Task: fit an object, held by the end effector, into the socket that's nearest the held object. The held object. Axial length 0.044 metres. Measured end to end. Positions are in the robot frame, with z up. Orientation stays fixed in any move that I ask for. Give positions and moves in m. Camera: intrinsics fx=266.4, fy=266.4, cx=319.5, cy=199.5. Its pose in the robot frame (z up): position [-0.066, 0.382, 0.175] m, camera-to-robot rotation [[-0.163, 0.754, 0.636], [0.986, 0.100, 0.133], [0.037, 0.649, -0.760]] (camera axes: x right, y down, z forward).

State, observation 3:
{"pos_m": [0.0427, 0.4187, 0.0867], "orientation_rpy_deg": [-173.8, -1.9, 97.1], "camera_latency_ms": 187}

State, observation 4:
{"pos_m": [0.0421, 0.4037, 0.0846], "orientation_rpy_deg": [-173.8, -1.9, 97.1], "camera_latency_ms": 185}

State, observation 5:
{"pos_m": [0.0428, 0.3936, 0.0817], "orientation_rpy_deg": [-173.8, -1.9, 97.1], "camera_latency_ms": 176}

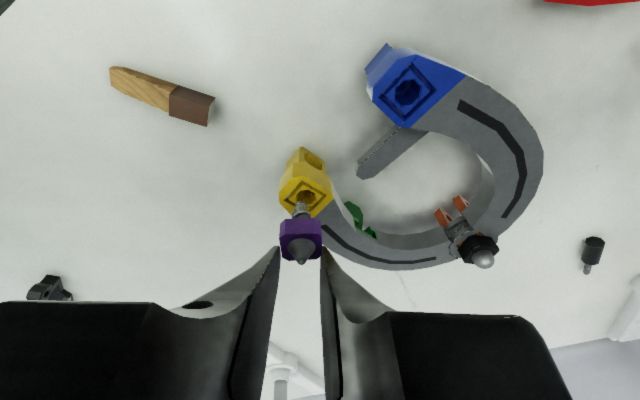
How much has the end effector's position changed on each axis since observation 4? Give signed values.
[0.0007, -0.0101, -0.0029]

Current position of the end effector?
[0.0428, 0.3936, 0.0817]

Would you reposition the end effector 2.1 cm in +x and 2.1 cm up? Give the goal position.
[0.0638, 0.3936, 0.1027]

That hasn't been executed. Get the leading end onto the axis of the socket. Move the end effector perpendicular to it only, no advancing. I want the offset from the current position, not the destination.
[0.0027, 0.0032, 0.0000]
